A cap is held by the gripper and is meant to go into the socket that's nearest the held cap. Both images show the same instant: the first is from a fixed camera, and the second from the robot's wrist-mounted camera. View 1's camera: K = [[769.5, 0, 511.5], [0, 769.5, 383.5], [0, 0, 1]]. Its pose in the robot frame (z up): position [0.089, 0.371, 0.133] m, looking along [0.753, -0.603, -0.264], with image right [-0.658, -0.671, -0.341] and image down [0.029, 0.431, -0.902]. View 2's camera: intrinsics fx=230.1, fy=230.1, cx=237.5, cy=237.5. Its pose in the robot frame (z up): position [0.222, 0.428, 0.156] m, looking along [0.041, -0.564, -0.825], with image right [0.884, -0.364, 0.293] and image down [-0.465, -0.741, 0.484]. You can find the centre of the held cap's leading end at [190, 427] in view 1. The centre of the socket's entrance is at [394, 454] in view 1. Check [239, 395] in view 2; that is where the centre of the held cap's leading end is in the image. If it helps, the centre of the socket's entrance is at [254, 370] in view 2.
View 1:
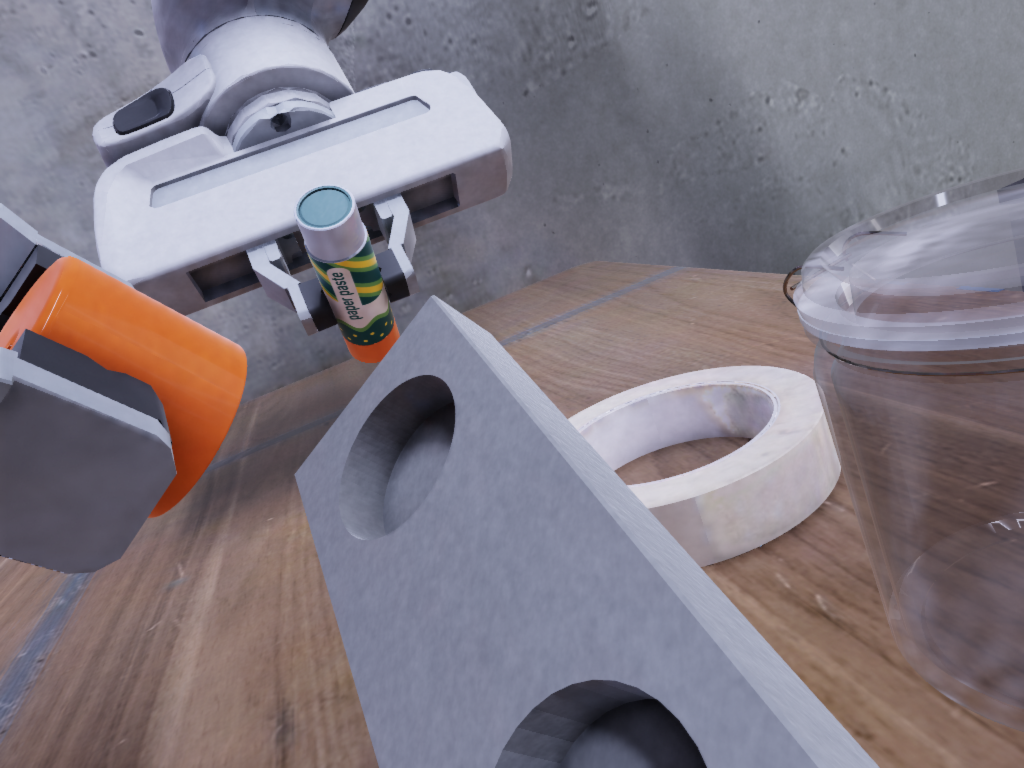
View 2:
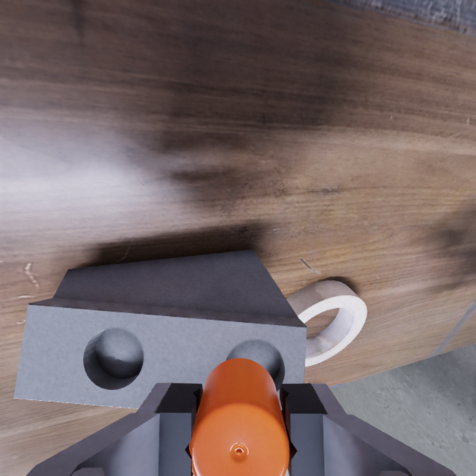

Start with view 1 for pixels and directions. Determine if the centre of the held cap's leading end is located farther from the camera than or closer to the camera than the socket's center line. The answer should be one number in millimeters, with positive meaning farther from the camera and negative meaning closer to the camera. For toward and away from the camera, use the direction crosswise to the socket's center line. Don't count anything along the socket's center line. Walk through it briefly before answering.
View 1: leading end at [190, 427], socket at [394, 454]
View 2: leading end at [239, 395], socket at [254, 370]
Let g be the gap along the axis, d the offset away from view 1's camera, and s the offset downward in view 1
s ≈ 9.5 mm
In view 1 it looks 26.8 mm out along the axis: 0.86 g + 0.51 d - 0.02 s = 26.8
In view 2 it looks -6.8 mm across the axis (right is positive): 0.99 d - 0.17 s = -6.8
Solving: g = 34.5 mm, d = -5.2 mm
Answer: -5.2
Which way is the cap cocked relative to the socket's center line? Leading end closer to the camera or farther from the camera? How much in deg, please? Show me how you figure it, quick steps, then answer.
If it were straight, the cap would be seen about 73° from end-on
It's seen about 72° from end-on
Its tail end leans 73 - 72 = 1° closer to the camera, so its leading end points farther from the camera
Answer: 1 degree farther
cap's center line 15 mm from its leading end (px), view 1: [83, 379]
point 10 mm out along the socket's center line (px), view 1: [347, 430]
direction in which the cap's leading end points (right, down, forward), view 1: [0.67, 0.45, 0.60]
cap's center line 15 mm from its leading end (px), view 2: [239, 426]
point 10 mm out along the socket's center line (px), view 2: [256, 380]
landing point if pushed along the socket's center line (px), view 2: [238, 355]
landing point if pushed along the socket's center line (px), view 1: [383, 512]
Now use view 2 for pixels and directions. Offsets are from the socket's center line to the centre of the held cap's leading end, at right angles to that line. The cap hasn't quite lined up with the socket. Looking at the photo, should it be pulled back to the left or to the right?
It should be pulled back to the right.
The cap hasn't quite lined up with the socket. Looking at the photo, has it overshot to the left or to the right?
It has overshot to the left.
